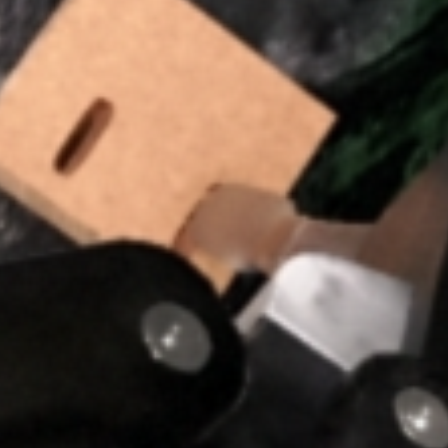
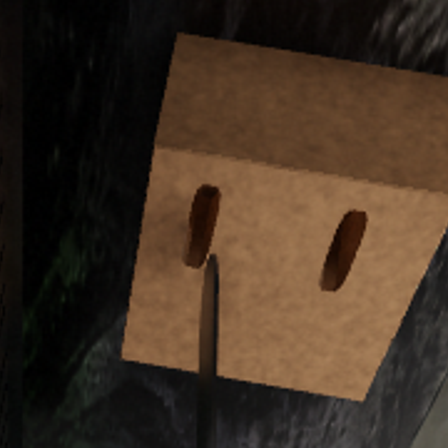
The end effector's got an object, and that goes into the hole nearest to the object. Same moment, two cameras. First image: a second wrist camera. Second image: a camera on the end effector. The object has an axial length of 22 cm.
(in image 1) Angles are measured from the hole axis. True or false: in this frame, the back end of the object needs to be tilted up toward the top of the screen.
True

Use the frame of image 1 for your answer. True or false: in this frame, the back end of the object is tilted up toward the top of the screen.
False

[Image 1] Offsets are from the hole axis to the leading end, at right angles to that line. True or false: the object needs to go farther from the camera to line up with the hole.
True

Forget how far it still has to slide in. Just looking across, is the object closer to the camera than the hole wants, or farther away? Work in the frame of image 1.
closer

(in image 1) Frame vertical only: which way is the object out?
Toward the top

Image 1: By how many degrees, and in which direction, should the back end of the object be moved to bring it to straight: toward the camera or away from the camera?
10°, away from the camera
